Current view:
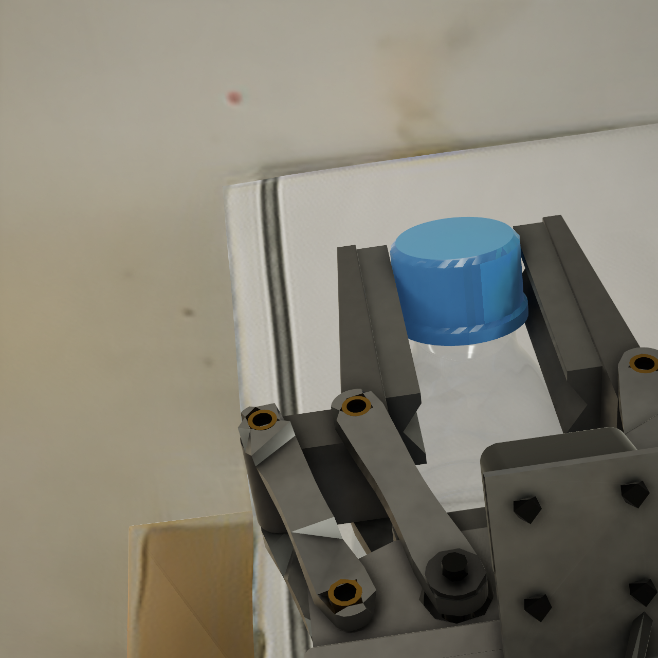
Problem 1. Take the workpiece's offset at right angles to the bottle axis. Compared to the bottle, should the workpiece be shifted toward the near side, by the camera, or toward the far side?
Toward the far side, 5 mm.
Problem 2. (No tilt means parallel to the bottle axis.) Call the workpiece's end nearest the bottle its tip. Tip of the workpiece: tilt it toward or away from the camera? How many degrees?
Away, 21.9°
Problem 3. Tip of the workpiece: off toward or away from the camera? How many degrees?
Toward, 21.9°
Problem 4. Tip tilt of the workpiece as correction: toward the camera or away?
As correction, the tip should be tilted 21.9° away from the camera.
